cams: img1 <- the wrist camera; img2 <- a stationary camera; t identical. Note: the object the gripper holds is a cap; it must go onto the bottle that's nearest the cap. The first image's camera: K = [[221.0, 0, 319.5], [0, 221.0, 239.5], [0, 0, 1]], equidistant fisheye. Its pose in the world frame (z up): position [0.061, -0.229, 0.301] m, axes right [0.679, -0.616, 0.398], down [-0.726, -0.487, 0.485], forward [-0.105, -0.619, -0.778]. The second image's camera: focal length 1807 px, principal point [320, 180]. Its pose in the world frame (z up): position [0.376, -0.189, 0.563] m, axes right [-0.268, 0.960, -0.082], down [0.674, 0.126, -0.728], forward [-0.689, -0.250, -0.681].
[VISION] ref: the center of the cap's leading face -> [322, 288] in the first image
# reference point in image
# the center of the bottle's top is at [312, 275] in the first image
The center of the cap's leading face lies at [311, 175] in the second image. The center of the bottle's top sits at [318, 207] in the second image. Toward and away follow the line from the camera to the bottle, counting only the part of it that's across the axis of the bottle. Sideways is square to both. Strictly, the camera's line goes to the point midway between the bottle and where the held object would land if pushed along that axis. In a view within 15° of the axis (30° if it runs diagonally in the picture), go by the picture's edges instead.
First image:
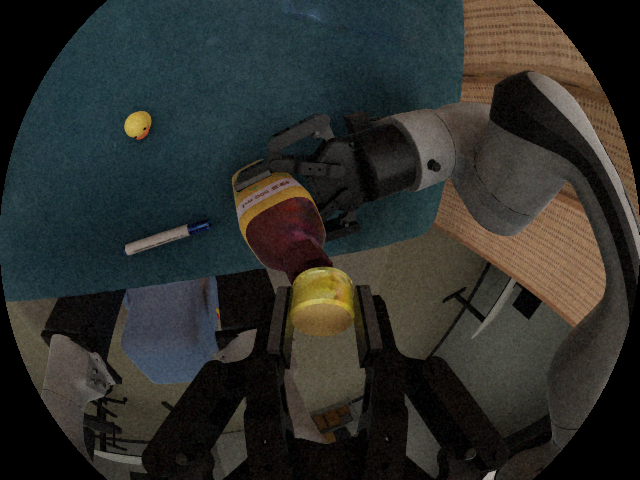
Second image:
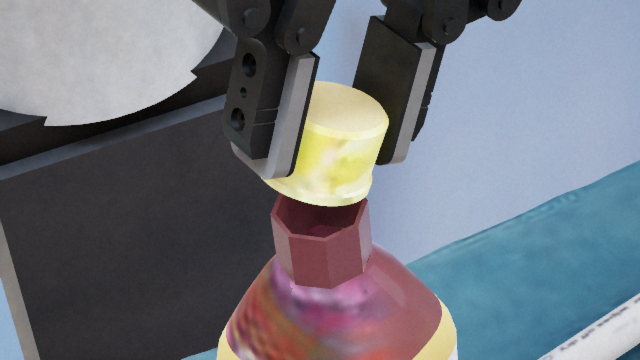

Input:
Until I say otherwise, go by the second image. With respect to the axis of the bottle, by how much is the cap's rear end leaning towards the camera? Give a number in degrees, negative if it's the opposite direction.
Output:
-12
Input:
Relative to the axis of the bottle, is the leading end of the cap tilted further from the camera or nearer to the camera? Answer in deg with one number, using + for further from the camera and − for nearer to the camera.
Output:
-12
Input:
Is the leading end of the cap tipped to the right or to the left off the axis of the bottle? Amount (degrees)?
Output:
Left, 20 degrees
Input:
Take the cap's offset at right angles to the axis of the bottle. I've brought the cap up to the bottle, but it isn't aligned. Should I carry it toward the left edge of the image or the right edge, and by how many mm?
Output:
The right edge, 0.9 mm
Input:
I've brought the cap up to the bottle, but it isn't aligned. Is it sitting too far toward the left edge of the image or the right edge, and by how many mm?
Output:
The left edge, 0.9 mm
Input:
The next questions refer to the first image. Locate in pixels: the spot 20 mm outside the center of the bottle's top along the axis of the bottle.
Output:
[327, 297]
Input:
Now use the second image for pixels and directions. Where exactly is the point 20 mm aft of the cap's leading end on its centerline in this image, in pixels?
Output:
[330, 113]
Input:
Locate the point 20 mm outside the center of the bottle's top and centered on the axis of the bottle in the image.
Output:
[312, 155]
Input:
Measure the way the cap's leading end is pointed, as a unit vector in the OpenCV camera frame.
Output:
[-0.26, 0.84, 0.48]
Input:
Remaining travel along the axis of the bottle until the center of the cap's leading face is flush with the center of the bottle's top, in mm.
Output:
12.5 mm
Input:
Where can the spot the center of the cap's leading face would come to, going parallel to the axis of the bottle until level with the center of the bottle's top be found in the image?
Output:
[315, 207]
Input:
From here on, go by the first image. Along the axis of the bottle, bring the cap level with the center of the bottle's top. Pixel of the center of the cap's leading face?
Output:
[314, 275]
